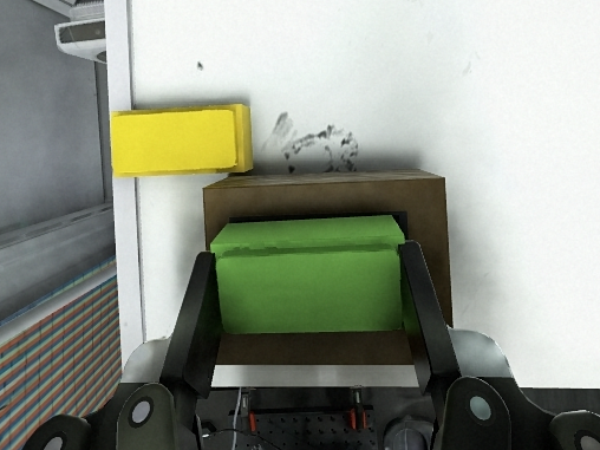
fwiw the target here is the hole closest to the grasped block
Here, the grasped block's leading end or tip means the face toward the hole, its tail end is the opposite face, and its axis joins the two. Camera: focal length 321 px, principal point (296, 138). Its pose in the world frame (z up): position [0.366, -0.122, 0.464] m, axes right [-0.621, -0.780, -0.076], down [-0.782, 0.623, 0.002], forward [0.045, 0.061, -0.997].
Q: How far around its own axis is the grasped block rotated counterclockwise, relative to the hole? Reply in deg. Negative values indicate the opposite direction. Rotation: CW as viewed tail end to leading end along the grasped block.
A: +1

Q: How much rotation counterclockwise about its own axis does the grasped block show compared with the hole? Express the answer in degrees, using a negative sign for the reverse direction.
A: +1

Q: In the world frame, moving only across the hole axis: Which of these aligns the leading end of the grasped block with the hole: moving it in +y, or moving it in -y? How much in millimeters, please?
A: 2 mm -y

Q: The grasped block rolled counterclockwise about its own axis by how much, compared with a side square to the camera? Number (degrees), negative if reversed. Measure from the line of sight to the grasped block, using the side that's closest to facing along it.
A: +9

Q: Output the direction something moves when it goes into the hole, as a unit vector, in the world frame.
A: [0.00, 0.00, -1.00]

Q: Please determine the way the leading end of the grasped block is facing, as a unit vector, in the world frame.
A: [0.07, -0.06, -1.00]

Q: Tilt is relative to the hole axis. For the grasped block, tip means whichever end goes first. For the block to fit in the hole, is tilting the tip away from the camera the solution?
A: Yes

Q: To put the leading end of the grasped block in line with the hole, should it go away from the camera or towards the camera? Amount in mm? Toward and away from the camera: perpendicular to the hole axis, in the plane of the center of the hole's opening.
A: 1 mm away

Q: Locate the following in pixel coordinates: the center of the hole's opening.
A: (318, 258)

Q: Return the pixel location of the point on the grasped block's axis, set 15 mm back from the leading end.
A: (308, 279)

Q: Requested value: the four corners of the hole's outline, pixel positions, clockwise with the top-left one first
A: (236, 220), (399, 215), (403, 298), (240, 300)

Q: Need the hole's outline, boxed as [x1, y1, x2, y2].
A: [236, 215, 403, 300]

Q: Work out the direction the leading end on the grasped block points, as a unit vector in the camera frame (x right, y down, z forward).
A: [0.08, -0.09, 0.99]

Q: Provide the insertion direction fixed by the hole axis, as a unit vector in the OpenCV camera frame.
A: [0.08, 0.00, 1.00]

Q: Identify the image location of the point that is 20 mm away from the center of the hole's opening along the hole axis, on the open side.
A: (318, 281)

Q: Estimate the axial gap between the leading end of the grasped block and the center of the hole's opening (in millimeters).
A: 2

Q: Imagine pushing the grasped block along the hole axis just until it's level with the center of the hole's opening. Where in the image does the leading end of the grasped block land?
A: (310, 256)

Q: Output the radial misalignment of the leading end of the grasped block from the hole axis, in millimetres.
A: 3
